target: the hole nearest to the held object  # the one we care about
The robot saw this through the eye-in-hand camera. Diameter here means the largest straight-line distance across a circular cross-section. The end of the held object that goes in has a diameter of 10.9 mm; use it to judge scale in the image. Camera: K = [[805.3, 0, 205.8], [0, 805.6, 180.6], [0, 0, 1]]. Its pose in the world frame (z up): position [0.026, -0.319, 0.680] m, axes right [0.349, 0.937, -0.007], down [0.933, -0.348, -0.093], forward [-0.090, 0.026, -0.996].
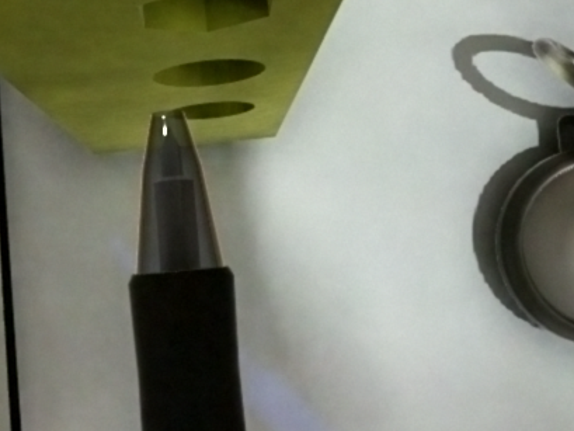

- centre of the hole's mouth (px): (209, 73)
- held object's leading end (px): (167, 113)
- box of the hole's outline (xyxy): [152, 59, 265, 86]
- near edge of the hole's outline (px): (209, 59)
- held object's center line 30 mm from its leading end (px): (191, 395)
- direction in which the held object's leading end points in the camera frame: [-0.09, -0.99, 0.09]
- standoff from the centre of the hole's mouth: 4.8 mm
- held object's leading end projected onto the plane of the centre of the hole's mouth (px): (163, 70)

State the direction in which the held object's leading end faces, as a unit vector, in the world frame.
[-0.96, 0.27, 0.01]

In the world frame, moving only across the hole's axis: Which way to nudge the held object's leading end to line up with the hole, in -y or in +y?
+y

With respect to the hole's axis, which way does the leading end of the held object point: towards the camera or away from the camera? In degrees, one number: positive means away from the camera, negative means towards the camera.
0

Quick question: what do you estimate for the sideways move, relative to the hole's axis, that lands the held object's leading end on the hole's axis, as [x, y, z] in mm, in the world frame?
[1.3, 4.8, -3.9]

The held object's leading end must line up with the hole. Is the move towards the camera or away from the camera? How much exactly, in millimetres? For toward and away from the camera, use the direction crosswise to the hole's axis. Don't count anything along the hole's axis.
away, 3.8 mm

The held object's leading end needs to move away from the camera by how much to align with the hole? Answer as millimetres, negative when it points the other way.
+3.8

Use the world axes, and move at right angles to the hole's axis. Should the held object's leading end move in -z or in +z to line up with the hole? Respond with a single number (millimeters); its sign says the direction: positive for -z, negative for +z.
+3.9
